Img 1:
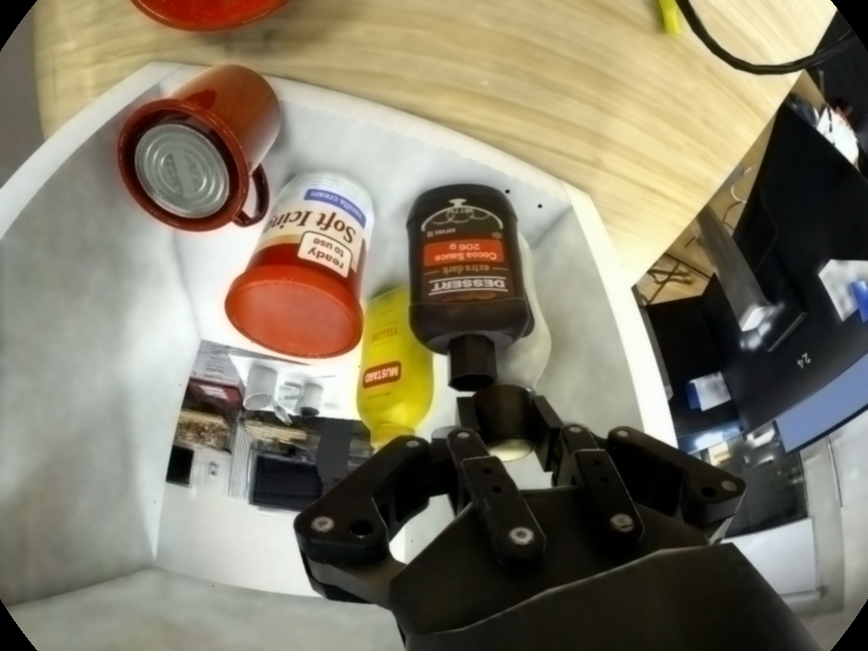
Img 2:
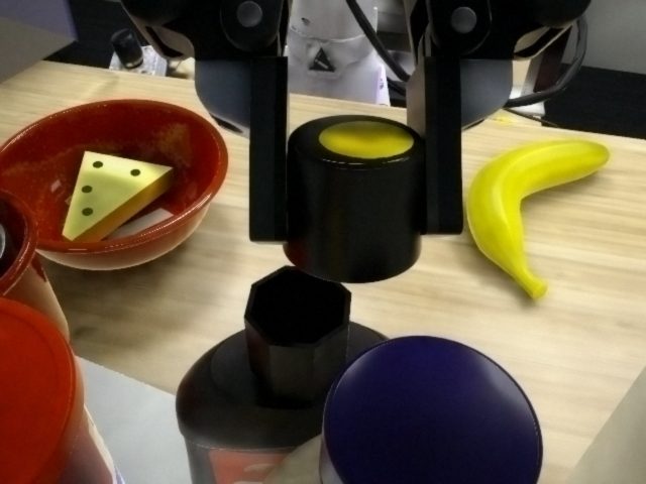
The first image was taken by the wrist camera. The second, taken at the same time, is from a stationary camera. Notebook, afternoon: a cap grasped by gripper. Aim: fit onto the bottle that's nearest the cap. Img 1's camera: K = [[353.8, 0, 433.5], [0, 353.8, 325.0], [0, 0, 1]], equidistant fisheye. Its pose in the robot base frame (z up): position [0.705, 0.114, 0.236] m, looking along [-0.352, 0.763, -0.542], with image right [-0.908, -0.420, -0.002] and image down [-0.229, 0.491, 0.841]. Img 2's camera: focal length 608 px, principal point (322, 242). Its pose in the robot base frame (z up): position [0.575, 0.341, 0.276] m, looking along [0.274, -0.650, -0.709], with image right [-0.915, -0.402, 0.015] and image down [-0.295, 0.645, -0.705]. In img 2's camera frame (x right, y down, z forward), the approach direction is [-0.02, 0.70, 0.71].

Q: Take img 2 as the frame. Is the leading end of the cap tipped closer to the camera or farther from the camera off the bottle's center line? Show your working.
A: If it were straight, the cap would be seen about 45° from end-on
It's seen about 58° from end-on
Its back end leans 58 - 45 = 13° farther from the camera, so its leading end points closer to the camera
Answer: closer

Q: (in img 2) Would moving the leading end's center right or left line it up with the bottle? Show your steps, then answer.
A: Leading end at (351, 243), bottle at (298, 304)
Gap along the axis ≈ 13.9 mm
Pushed straight on, it lands at (348, 282)
Its miss has a component of 49.4 px right
Scale that way ≈ 4.13 px/mm
Offset = 49.4 / 4.13 = 12.0 mm
Answer: left

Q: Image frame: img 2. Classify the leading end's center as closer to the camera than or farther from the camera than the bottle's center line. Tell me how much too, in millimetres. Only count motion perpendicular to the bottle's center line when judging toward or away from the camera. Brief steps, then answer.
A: Img 2: leading end at (351, 243), bottle at (298, 304)
Img 1: leading end at (499, 402), bottle at (472, 382)
Let g be the gap along the axis, d the offset away from img 2's camera, and s the offset to the right in img 2
s ≈ 12.0 mm
In img 2 it looks 13.7 mm out along the axis: 0.63 g + 0.78 d - 0.05 s = 13.7
In img 1 it looks 10.6 mm out along the axis: 0.92 g - 0.39 d + 0.06 s = 10.6
Solving: g = 13.8 mm, d = 7.2 mm
Answer: farther, 7.2 mm
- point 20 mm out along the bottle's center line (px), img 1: (474, 419)
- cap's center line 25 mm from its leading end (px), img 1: (505, 448)
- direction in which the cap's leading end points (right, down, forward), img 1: [0.00, -0.70, 0.72]
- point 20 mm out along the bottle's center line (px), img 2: (297, 245)
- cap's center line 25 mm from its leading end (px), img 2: (355, 142)
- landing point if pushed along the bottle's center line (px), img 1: (497, 377)

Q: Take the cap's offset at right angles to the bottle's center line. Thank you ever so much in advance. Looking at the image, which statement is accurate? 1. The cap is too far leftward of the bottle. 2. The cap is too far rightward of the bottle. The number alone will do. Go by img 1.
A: 2

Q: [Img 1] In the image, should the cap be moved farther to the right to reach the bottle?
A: No
